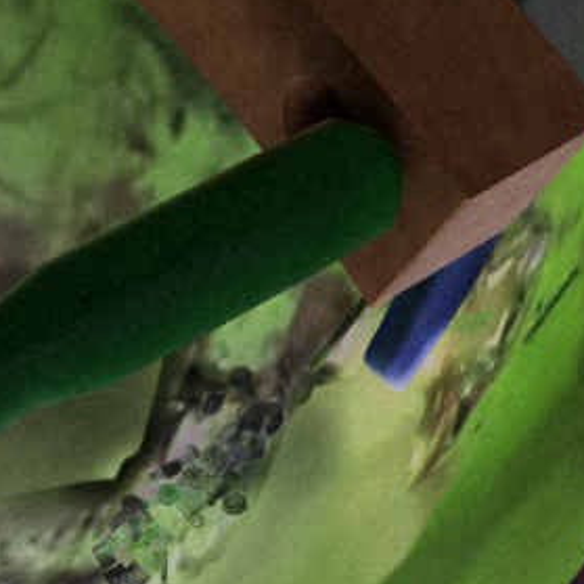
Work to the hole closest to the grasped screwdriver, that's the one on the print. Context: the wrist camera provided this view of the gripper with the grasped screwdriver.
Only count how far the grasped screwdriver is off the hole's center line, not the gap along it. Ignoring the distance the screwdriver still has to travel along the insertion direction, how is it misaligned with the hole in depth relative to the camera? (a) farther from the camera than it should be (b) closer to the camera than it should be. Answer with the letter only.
b
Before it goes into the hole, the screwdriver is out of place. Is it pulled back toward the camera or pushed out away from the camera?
Pulled back
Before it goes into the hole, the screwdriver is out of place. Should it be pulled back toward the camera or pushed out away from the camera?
Pushed out
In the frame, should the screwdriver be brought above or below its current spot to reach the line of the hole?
Above
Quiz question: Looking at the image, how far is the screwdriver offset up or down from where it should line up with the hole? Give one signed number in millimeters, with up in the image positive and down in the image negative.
-7 mm
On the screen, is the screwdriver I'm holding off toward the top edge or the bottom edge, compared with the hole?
bottom
